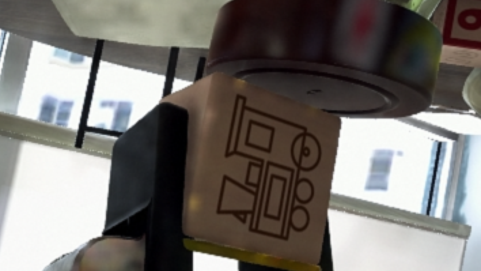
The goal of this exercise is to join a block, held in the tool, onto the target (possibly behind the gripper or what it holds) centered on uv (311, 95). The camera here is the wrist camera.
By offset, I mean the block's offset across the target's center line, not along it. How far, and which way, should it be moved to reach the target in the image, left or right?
12.8 mm right
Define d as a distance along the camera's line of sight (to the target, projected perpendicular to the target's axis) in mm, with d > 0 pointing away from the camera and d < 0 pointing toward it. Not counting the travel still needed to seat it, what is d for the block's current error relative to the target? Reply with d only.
-3.0
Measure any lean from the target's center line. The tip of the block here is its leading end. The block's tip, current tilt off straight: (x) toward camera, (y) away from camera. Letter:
y
